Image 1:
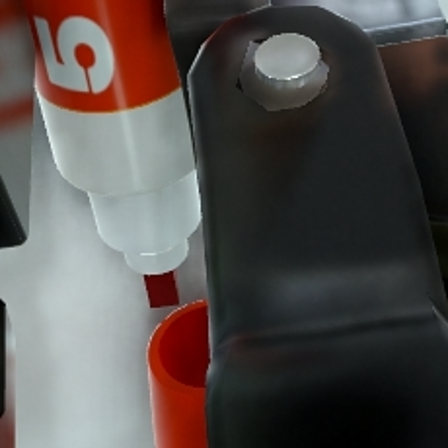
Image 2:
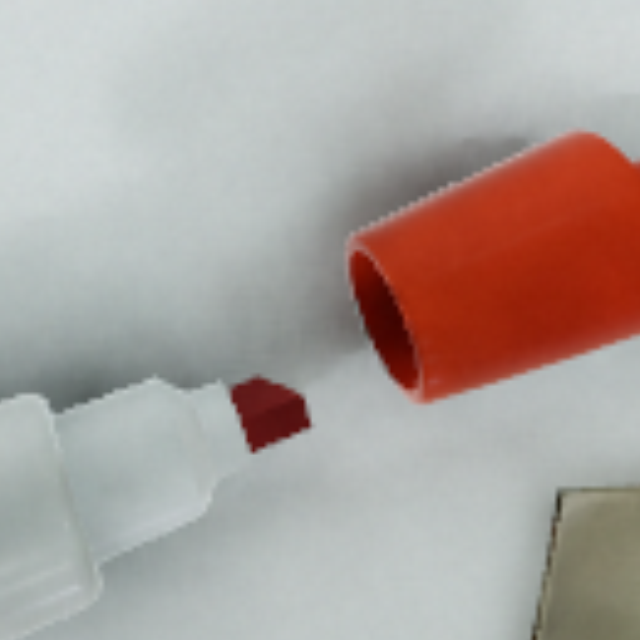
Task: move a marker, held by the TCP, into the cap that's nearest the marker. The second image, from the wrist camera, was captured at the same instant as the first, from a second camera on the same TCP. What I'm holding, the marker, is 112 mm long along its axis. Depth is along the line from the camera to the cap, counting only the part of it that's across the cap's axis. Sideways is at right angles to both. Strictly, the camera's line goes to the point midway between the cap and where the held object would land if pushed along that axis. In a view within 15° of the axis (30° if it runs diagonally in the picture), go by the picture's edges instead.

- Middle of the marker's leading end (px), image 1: (164, 296)
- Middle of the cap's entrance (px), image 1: (211, 345)
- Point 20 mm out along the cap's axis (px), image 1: (188, 212)
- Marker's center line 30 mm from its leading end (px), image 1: (119, 73)
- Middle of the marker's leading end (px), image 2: (301, 401)
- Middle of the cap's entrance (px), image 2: (382, 319)
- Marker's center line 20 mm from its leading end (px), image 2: (71, 497)
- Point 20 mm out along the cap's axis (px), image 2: (160, 409)
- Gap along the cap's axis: 8.6 mm
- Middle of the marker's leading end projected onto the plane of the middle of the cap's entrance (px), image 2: (393, 363)
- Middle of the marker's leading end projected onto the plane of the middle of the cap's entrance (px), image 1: (175, 351)
